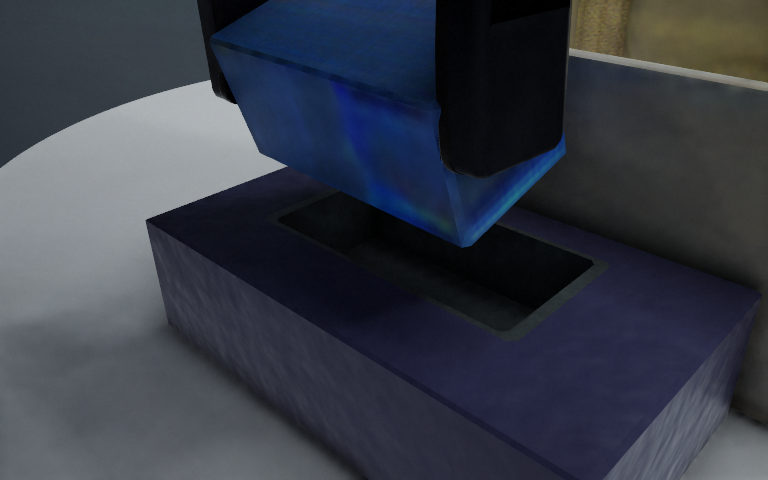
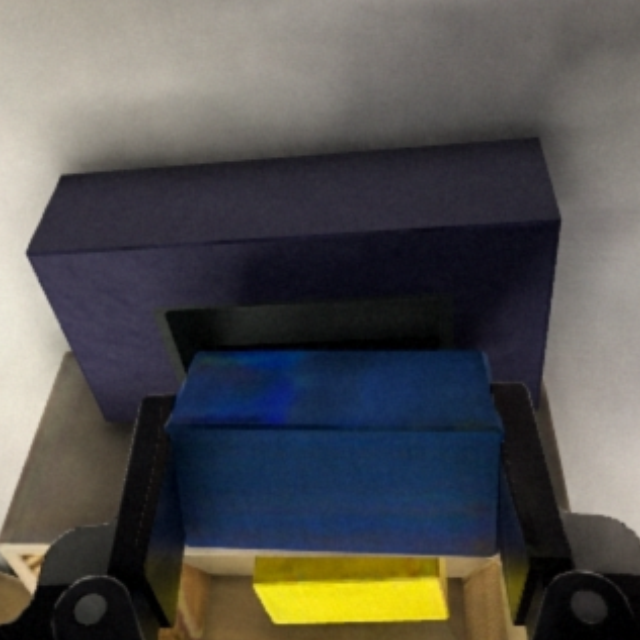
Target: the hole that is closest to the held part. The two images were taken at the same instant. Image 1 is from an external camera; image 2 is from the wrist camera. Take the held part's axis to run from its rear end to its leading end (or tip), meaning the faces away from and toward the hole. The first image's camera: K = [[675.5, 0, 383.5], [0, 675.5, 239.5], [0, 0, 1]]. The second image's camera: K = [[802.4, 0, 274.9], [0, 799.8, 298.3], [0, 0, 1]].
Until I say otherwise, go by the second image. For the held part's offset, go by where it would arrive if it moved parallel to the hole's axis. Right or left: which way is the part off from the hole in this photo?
It's off to the right.
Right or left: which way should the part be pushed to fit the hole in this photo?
It should be pushed to the left.
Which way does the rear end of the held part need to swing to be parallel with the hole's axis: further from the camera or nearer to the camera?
further
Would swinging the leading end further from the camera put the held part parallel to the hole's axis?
no
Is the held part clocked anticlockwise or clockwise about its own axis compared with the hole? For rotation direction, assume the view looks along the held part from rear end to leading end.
clockwise
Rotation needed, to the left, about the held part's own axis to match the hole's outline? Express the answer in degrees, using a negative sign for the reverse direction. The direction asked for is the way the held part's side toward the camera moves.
2
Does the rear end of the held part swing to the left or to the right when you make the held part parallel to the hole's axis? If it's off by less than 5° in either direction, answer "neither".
neither
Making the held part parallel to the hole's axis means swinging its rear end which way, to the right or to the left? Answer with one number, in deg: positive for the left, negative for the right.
-3
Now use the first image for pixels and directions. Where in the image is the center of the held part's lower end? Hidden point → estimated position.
(398, 153)
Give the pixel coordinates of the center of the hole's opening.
(424, 239)
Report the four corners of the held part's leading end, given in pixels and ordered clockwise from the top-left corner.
(257, 154), (351, 85), (570, 153), (467, 253)
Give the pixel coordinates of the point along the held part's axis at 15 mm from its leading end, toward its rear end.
(379, 88)
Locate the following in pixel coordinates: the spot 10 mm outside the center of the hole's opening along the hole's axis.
(424, 194)
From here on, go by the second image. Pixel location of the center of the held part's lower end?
(340, 408)
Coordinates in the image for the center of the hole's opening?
(307, 350)
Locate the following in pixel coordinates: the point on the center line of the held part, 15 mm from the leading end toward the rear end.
(336, 451)
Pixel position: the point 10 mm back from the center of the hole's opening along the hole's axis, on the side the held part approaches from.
(304, 384)
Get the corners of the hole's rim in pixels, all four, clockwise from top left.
(163, 310), (442, 296), (443, 388), (192, 396)
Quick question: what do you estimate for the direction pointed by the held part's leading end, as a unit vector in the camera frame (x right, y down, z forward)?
[0.13, -0.43, 0.89]
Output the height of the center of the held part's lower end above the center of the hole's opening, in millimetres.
16
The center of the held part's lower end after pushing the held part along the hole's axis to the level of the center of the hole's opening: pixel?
(342, 352)
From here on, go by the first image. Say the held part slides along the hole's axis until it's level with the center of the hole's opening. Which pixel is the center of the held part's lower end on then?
(400, 225)
